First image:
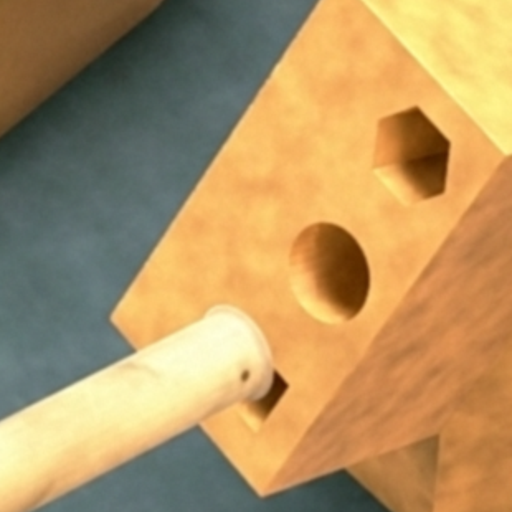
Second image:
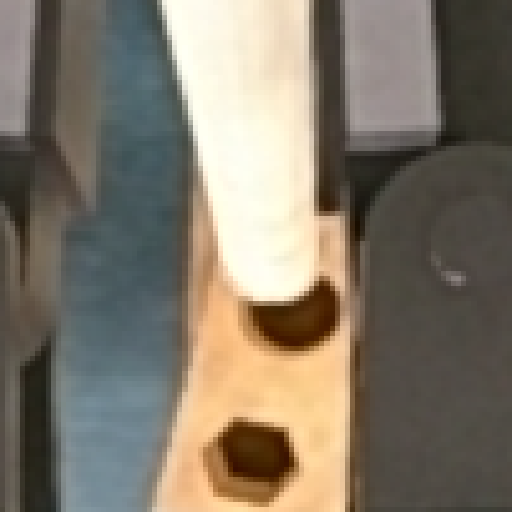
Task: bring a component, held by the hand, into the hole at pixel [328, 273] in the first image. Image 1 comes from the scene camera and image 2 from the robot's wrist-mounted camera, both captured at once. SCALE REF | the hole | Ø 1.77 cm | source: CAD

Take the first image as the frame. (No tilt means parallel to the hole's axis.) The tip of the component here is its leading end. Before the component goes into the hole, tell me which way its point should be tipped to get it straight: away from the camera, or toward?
Away
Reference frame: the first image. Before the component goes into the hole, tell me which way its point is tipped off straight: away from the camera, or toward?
Toward
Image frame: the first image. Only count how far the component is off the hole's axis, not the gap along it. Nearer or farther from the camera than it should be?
farther
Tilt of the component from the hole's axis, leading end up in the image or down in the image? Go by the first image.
Up
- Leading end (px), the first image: [237, 352]
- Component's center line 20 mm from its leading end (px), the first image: [151, 396]
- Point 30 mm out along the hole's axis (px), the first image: [217, 305]
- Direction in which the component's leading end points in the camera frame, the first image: [0.70, -0.33, 0.64]
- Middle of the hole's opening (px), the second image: [289, 310]
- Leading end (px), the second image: [272, 252]
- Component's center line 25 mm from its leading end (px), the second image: [267, 214]
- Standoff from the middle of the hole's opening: 21.6 mm
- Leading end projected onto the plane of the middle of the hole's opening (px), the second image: [278, 253]
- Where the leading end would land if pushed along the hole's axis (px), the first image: [316, 328]
